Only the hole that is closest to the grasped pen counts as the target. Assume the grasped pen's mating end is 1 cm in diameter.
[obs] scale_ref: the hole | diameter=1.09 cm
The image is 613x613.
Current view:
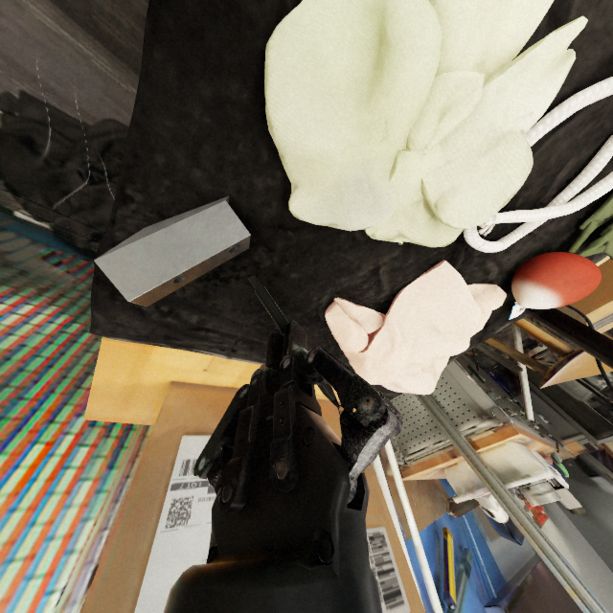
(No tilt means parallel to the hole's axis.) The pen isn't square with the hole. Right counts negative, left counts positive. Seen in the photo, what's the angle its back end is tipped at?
3°
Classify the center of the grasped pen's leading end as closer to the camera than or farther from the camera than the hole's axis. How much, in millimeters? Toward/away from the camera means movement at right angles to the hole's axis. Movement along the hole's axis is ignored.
Unclear from this view: somewhere between 1.0 mm closer and 10.0 mm farther. I'd look again from closer, or from another side.
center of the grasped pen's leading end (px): (251, 277)
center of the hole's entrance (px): (234, 248)
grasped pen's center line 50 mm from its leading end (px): (282, 323)
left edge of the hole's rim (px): (229, 252)
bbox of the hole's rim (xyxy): [229, 244, 240, 252]
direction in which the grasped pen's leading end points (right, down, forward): [-0.55, -0.83, -0.07]
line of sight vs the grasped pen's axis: 78 degrees
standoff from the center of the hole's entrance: 27.1 mm
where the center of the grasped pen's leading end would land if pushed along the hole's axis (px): (232, 251)
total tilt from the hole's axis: 3 degrees
